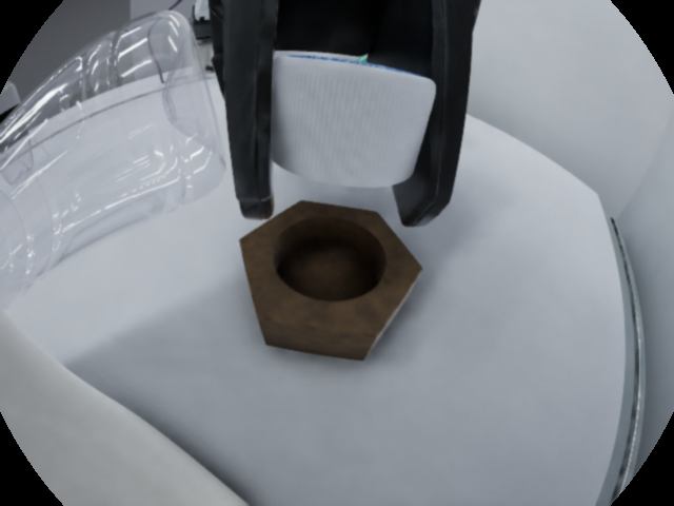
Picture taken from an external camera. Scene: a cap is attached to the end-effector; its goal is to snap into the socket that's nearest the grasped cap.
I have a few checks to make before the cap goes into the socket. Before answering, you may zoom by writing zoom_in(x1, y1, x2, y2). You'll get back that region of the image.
zoom_in(150, 20, 520, 390)
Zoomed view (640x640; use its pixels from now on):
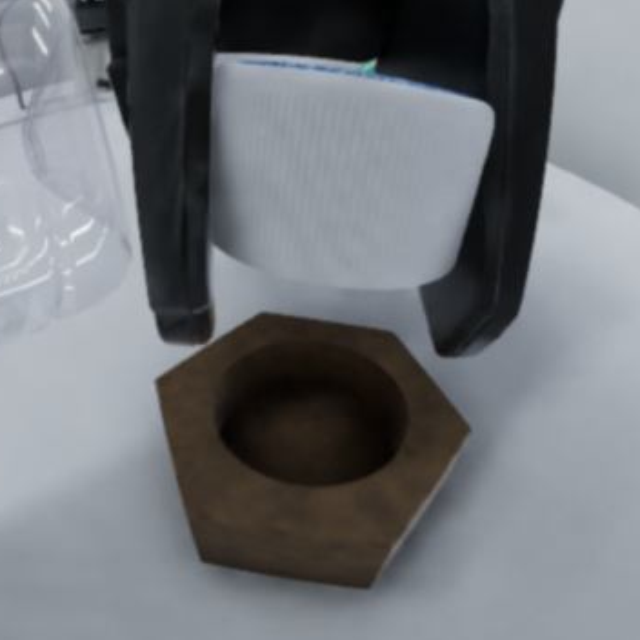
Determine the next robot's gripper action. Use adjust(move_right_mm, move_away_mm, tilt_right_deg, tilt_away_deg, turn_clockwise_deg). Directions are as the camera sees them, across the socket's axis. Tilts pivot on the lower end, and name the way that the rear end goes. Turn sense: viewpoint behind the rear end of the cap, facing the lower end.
adjust(0.2, -0.4, -2, -1, 0)
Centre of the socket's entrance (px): (311, 402)
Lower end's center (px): (332, 226)
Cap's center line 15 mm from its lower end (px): (351, 102)
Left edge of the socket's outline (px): (214, 390)
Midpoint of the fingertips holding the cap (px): (363, 282)
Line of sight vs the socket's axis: 44.4 degrees
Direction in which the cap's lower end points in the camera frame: [-0.13, 0.71, 0.70]
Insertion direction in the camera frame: [-0.10, 0.69, 0.71]
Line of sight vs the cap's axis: 68.6 degrees
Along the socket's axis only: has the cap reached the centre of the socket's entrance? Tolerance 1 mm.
No
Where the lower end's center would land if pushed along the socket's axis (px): (310, 400)
